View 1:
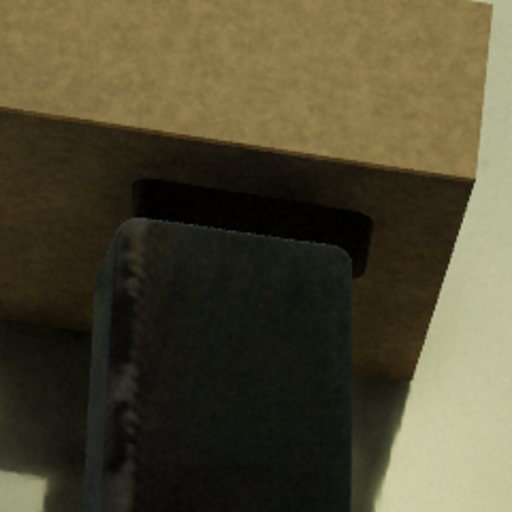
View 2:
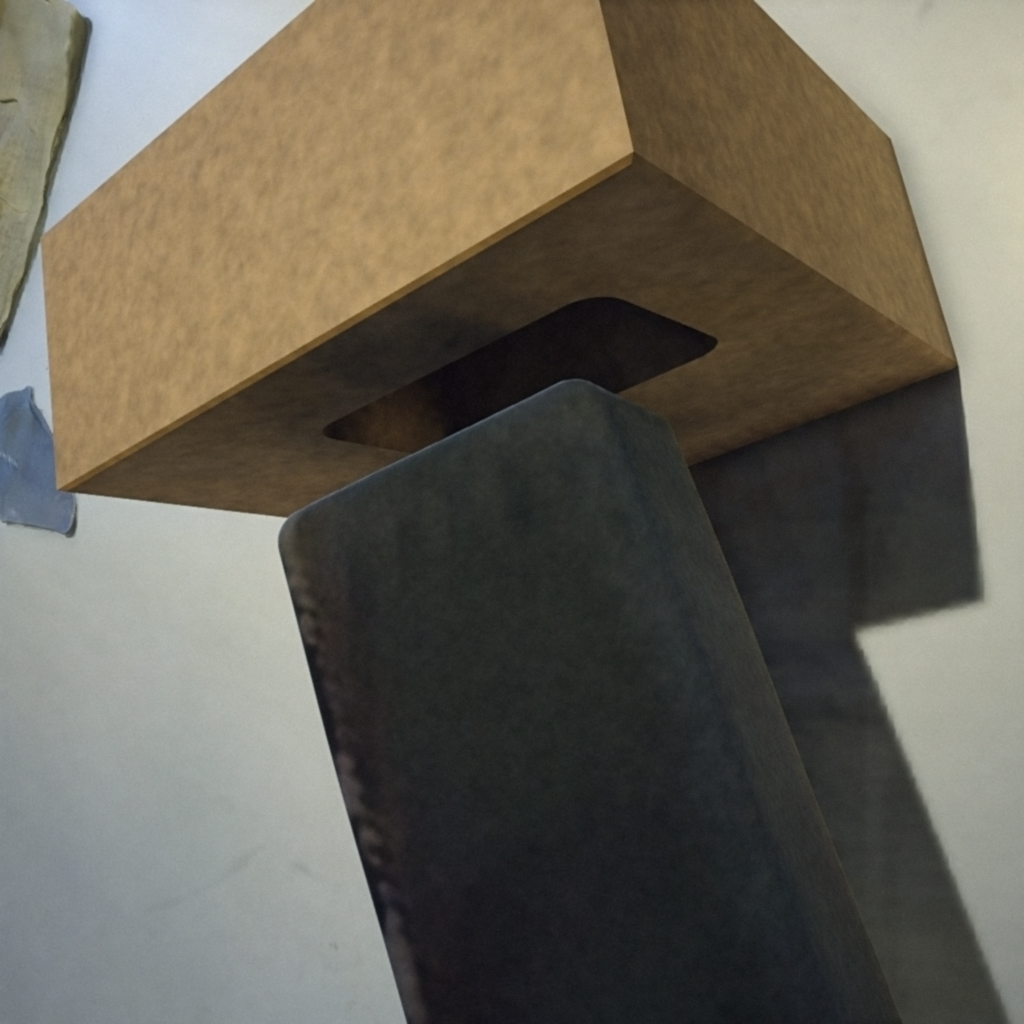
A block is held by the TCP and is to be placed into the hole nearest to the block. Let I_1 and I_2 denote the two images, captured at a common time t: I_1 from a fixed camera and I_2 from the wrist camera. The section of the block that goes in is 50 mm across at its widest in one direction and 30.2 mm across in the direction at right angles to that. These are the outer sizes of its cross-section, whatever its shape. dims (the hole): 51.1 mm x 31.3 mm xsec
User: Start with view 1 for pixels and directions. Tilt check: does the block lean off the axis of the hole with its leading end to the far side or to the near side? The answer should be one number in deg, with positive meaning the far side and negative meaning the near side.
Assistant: -4
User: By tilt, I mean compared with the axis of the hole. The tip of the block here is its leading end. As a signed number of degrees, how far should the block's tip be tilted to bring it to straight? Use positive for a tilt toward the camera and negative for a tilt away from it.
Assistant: -4°
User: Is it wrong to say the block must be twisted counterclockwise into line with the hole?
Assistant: No
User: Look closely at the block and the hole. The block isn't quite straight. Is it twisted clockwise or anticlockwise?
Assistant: clockwise
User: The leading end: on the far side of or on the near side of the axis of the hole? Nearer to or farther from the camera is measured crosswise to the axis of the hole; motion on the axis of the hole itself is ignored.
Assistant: Near side
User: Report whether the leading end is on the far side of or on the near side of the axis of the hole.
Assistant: Near side
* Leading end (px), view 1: [222, 251]
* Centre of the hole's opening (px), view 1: [250, 230]
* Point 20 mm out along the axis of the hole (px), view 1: [237, 315]
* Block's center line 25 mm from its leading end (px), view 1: [219, 366]
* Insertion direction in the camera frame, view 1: [0.14, -0.85, 0.51]
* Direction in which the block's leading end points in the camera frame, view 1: [0.02, -0.90, 0.44]
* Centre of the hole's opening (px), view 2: [515, 390]
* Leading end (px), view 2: [466, 460]
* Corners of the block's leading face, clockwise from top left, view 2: [269, 517], [572, 360], [654, 406], [386, 535]
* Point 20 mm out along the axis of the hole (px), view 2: [541, 527]
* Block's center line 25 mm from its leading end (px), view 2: [522, 637]
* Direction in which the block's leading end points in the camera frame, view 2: [-0.30, -0.92, 0.27]
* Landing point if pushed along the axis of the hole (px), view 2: [454, 393]
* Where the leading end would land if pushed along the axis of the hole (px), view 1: [229, 210]
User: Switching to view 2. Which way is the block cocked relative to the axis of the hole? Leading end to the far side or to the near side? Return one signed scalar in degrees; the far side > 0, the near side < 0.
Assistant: 1
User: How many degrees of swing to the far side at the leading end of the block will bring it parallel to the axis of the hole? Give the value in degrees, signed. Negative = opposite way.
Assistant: -1
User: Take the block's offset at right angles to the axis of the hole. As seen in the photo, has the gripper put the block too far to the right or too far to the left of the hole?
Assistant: It has put it too far to the left.
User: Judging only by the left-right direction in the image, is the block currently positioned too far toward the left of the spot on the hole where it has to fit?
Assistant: Yes
